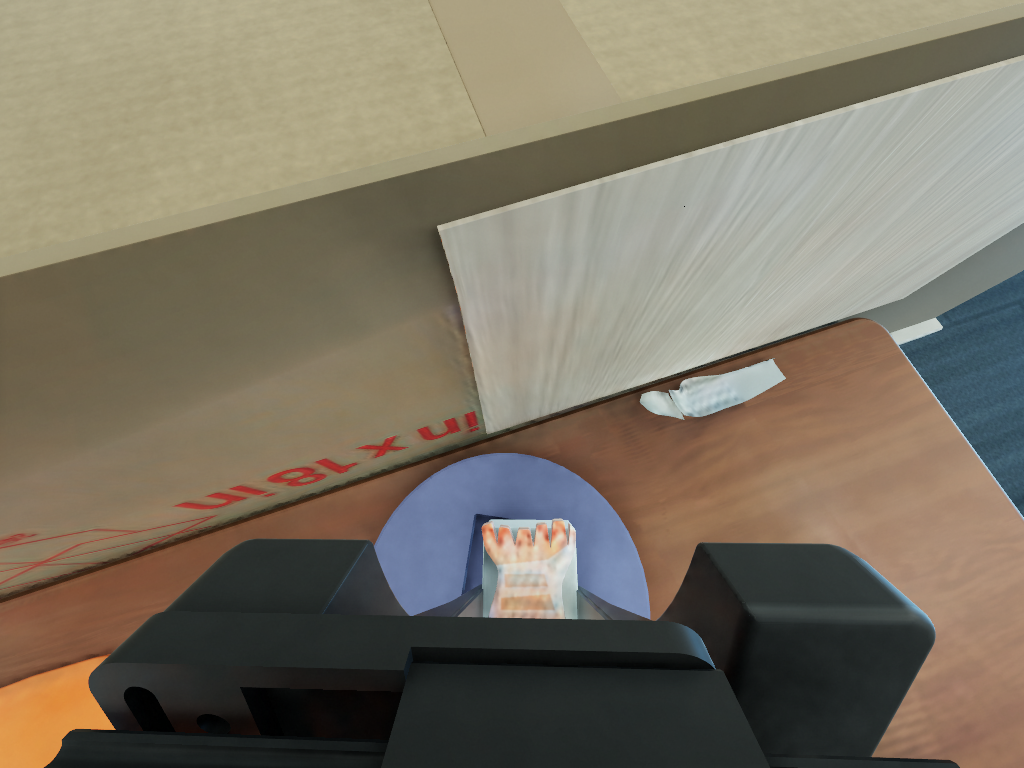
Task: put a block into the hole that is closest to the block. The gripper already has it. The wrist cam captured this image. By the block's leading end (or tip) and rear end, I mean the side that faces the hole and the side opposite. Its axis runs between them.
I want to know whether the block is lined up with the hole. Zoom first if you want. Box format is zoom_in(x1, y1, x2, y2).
zoom_in(330, 388, 710, 768)
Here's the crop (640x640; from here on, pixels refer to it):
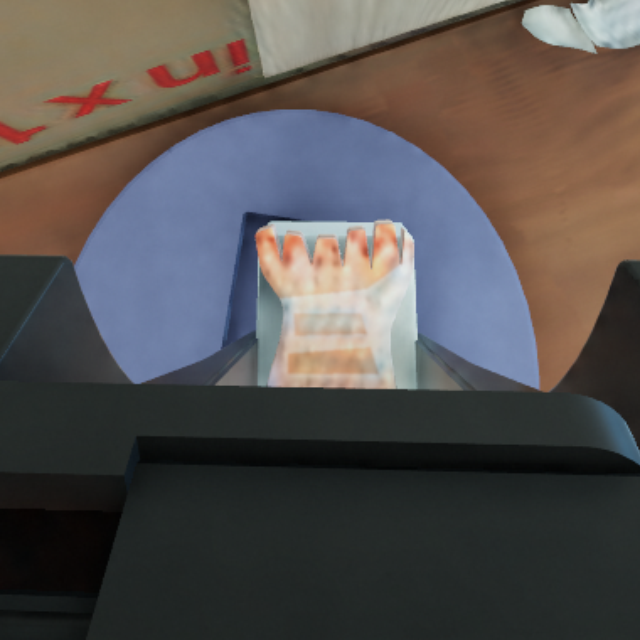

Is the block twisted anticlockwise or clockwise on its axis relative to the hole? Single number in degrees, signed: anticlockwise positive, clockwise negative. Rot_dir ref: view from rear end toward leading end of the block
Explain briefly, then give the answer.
Across its leading end, its midline runs from (265, 358) to (407, 361)
Matched to the hole, that would run from (266, 347) to (407, 371)
So it's rolled about 8° anticlockwise
So: 8

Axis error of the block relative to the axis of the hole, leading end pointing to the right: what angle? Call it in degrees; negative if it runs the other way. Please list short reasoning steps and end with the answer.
Leading end at (336, 359)
10 mm back along its center line: (336, 375)
If it were straight, that would be at (337, 372)
The difference has a component of 1.2 px to the left
At about 4.14 px/mm, that's 1.2 / 4.14 = 0.3 mm
Its rear end leans asin(0.3 / 10) = 2° that way, so its leading end points to the right
So: 2

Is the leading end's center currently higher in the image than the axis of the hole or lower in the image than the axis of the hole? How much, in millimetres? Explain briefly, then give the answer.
Leading end at (336, 359), hole at (292, 356)
Gap along the axis ≈ 12.1 mm
Pushed straight in, it lands at (334, 347)
Its miss has a component of 9.9 px toward the top of the picture
Scale that way ≈ 4.12 px/mm
Offset = 9.9 / 4.12 = 2.4 mm
So: higher, 2.4 mm

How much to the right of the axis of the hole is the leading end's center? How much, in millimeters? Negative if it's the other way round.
11.6

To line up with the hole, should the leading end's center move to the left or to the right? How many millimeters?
left, 11.6 mm

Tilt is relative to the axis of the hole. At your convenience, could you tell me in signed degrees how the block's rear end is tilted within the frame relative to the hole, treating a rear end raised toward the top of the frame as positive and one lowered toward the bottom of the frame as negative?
-5°

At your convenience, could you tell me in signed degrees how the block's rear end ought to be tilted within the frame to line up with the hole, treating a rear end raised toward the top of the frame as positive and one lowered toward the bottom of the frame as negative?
+5°
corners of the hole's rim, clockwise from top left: (243, 211), (377, 231), (349, 525), (196, 498)
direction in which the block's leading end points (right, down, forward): [0.04, 0.23, 0.97]
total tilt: 5°
